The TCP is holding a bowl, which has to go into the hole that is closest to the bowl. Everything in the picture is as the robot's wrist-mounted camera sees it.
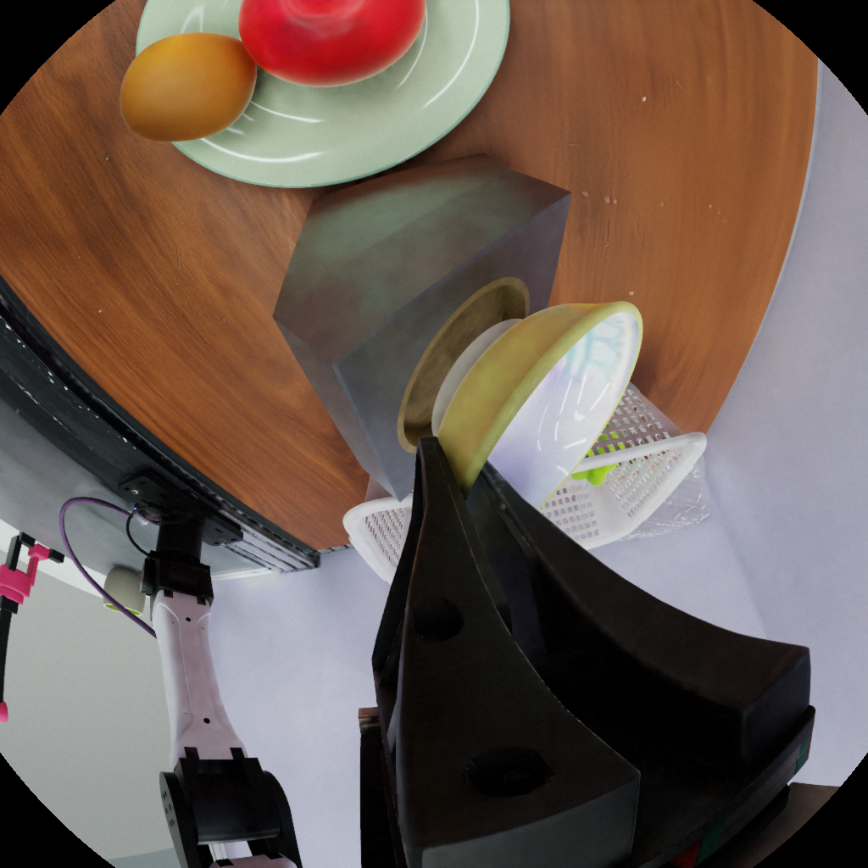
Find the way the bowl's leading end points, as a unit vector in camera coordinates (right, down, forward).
[-0.64, -0.57, 0.51]
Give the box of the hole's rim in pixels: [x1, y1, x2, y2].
[404, 284, 525, 447]
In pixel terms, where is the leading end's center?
(489, 387)
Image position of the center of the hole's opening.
(471, 370)
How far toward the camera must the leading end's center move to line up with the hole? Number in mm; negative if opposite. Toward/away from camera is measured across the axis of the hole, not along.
-4
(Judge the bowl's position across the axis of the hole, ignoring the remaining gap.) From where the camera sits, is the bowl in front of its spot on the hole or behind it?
in front
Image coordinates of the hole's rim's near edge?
(434, 345)
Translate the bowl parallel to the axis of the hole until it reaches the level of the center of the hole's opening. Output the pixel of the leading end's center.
(466, 372)
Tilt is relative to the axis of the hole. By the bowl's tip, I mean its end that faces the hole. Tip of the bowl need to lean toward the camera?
Yes
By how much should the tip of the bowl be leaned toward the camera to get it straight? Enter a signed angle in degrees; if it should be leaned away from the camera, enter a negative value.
11°
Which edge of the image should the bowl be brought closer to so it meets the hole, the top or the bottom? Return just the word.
top
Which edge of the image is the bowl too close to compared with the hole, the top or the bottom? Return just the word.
bottom
